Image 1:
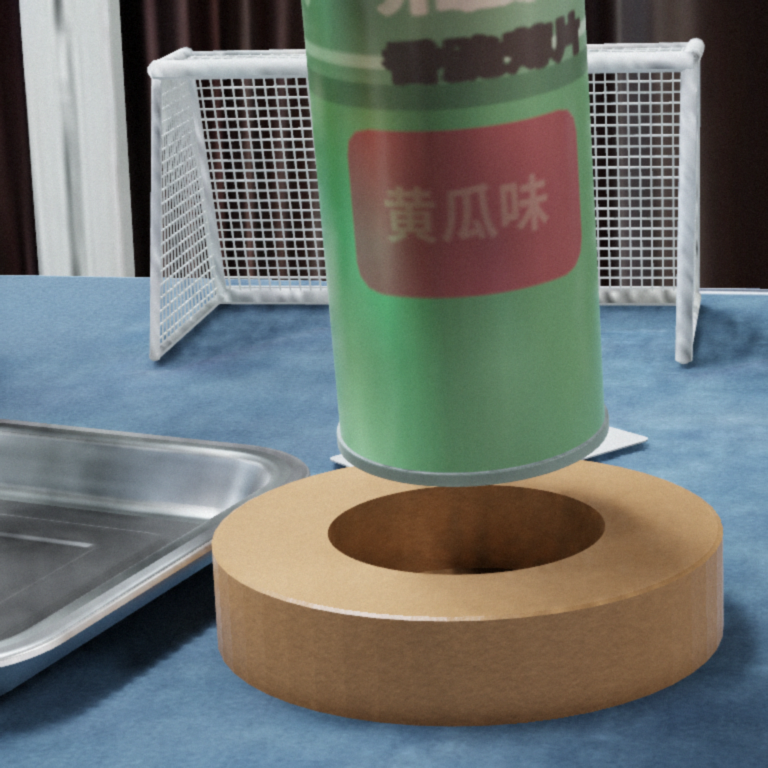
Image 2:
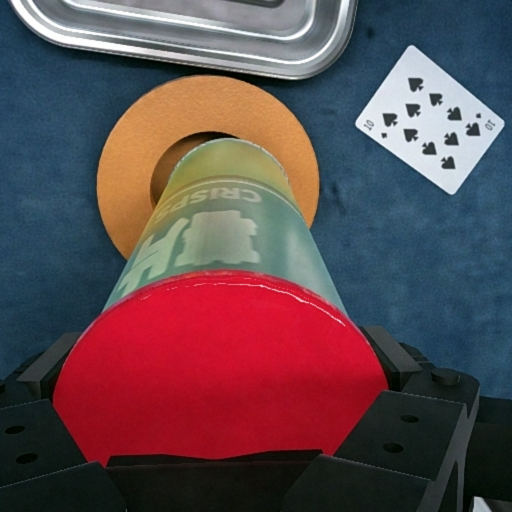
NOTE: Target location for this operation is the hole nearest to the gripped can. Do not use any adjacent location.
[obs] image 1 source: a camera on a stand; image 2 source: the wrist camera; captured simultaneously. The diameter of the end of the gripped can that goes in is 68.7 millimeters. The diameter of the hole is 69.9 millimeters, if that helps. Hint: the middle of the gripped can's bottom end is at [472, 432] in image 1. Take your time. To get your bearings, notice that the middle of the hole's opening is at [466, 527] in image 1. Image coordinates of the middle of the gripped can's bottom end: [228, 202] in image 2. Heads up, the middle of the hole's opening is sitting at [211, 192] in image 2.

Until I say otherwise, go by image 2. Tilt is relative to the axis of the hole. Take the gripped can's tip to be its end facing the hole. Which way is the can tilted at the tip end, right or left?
Right
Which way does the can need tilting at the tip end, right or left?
Left
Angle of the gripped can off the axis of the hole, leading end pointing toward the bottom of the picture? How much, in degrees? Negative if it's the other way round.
0
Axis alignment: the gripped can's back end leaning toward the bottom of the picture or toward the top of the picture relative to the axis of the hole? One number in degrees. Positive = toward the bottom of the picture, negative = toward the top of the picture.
0
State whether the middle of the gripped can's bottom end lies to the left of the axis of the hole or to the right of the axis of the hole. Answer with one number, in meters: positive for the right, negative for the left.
0.008
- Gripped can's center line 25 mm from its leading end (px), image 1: [466, 340]
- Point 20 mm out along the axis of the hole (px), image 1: [463, 451]
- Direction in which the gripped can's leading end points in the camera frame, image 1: [0.08, 0.93, 0.36]
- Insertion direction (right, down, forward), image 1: [0.04, 0.96, 0.26]
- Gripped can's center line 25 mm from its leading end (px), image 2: [228, 214]
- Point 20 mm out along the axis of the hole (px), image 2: [213, 201]
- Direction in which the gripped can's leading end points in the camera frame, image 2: [-0.04, -0.33, 0.94]
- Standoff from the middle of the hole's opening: 0.023 m
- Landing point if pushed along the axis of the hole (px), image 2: [224, 192]
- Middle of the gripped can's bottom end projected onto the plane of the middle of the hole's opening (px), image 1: [475, 517]
